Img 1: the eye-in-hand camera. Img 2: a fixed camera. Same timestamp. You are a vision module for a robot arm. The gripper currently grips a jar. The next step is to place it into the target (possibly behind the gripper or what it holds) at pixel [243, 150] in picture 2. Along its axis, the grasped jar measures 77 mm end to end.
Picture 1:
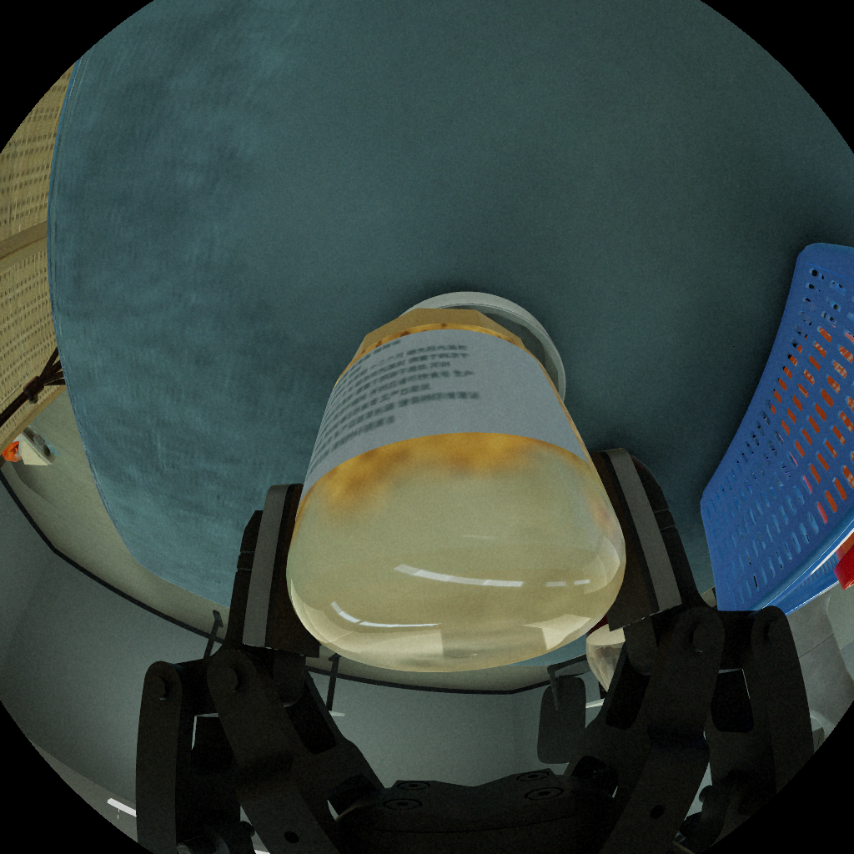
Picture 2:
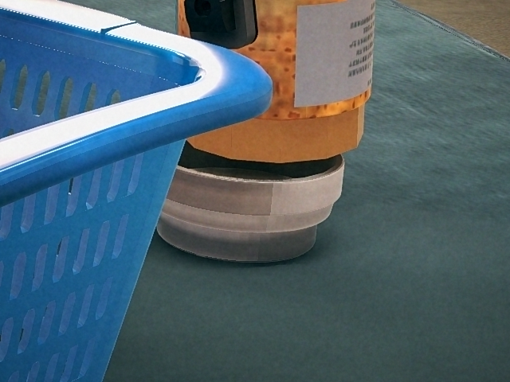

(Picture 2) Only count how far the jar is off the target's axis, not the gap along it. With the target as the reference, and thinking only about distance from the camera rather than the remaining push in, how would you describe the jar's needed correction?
Closer to the camera
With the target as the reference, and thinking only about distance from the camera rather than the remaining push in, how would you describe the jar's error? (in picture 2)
Further from the camera than the target
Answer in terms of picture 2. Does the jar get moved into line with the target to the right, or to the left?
left
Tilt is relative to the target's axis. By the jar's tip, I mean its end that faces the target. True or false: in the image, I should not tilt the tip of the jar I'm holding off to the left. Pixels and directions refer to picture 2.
False
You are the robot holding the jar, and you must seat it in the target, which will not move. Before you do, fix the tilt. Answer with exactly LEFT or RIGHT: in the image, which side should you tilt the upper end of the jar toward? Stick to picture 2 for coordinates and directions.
RIGHT
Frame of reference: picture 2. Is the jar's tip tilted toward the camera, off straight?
No.
